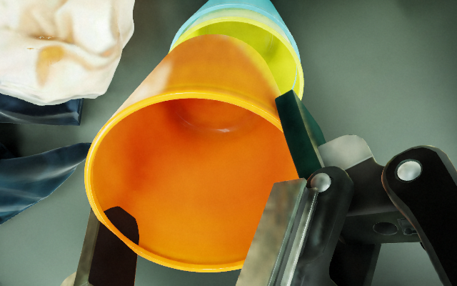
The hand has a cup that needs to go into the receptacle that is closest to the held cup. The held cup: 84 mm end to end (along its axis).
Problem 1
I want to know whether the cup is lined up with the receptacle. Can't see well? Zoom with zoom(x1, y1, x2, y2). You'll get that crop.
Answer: zoom(50, 0, 320, 270)
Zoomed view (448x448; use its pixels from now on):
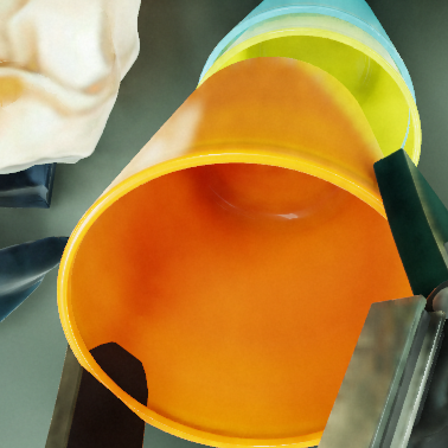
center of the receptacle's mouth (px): [302, 145]
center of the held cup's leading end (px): [275, 143]
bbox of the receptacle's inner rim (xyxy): [192, 36, 414, 236]
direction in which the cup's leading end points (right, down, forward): [0.04, -0.55, 0.84]
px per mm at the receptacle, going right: 3.0
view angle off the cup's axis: 26°
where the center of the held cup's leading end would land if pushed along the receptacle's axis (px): [280, 116]
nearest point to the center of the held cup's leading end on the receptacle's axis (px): [298, 173]
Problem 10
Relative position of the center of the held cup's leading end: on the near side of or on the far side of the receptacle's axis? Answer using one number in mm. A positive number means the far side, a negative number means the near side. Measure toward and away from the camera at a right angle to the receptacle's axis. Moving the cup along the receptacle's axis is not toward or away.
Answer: -9
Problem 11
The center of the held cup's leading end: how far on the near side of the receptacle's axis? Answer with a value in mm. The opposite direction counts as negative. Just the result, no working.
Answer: +9
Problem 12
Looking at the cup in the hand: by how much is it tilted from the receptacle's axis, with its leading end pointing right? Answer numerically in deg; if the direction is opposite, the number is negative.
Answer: -1
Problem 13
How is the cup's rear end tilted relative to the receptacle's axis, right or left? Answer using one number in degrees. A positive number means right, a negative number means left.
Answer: +1
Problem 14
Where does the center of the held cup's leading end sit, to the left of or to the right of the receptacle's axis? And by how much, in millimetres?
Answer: left, 9 mm
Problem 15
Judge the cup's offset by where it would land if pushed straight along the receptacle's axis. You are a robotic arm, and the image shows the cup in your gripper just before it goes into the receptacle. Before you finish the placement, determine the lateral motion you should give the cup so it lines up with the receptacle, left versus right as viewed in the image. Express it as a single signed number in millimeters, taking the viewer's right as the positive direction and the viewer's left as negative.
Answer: +9 mm
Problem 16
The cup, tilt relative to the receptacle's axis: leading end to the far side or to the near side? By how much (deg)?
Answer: far side, 1°
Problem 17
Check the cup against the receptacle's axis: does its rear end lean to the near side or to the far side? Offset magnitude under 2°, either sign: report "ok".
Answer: ok
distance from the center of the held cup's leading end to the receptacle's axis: 12 mm
